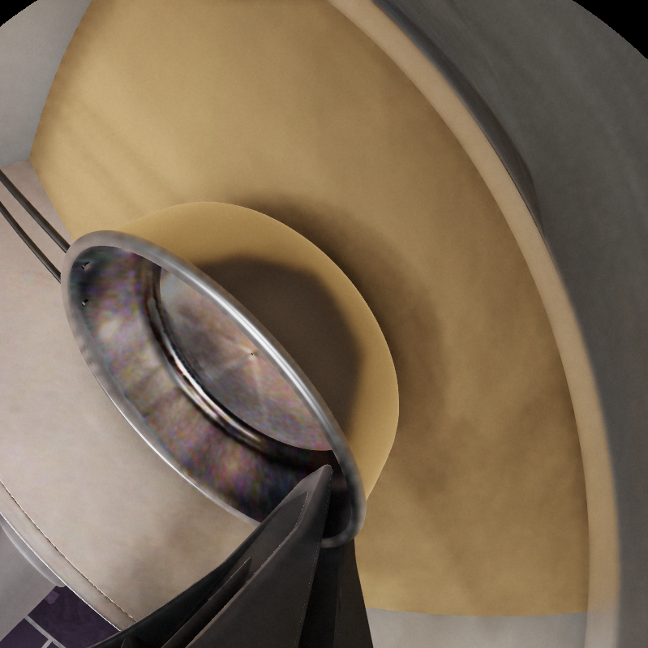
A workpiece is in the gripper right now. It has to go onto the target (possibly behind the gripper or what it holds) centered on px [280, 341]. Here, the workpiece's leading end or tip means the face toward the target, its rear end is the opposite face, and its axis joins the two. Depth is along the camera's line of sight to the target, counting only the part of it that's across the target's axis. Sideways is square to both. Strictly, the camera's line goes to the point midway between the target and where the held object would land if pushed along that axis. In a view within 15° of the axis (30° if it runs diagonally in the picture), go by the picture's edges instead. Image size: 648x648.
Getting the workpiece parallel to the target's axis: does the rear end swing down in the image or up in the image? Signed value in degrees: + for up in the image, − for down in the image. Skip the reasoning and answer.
4

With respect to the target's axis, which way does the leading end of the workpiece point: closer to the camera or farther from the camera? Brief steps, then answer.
If it were straight, the workpiece would be seen about 46° from end-on
It's seen about 56° from end-on
Its rear end leans 56 - 46 = 10° farther from the camera, so its leading end points closer to the camera
=> closer
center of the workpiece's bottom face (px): (253,352)
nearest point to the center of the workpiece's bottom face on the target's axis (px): (259,358)
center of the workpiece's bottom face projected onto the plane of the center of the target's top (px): (275,335)
